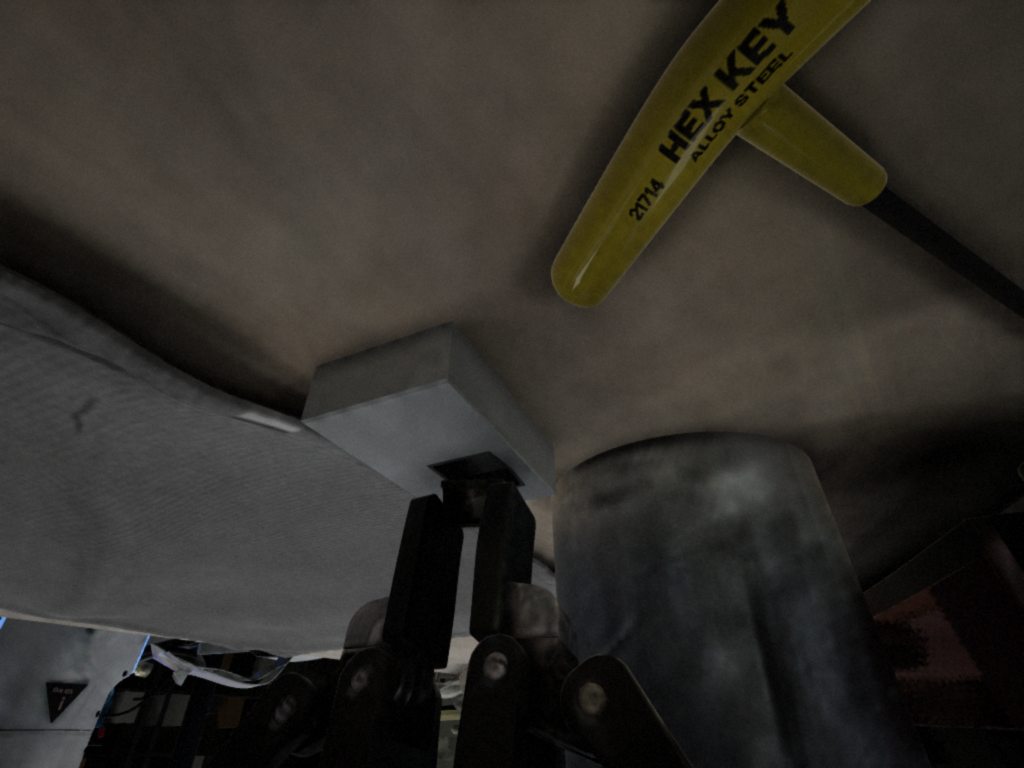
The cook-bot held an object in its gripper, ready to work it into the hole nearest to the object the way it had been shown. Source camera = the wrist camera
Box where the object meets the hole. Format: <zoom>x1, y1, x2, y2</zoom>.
<zoom>380, 380, 560, 560</zoom>
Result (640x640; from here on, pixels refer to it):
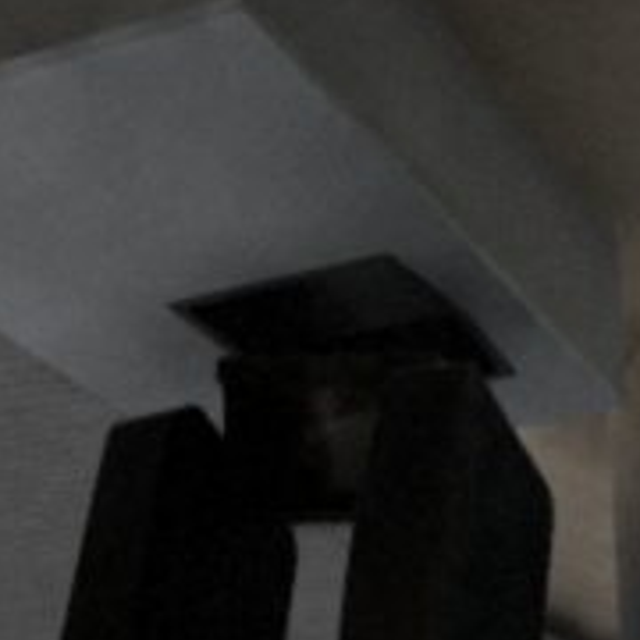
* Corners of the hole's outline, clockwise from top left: (183, 307), (394, 260), (510, 371), (316, 409)

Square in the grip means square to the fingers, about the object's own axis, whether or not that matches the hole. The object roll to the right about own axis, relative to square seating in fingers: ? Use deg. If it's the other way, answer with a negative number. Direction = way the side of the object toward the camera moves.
15

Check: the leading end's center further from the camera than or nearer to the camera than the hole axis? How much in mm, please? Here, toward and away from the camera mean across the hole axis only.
4 mm nearer

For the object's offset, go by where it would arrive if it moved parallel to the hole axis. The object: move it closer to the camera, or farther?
Farther
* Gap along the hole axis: 6 mm
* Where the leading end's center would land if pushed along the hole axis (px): (356, 322)
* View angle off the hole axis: 65 degrees

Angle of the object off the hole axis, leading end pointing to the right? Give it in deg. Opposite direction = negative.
0

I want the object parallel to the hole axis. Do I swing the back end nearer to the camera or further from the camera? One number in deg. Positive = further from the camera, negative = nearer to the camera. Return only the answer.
-9
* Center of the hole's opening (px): (353, 340)
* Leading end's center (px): (353, 389)
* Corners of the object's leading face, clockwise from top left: (215, 354), (450, 350), (475, 420), (269, 423)
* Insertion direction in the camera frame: [-0.01, -0.81, 0.59]
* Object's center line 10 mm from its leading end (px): (349, 518)
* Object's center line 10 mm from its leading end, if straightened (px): (349, 513)

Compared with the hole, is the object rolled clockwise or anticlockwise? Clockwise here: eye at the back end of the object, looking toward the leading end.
Clockwise

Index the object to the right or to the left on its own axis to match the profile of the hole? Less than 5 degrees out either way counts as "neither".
Left
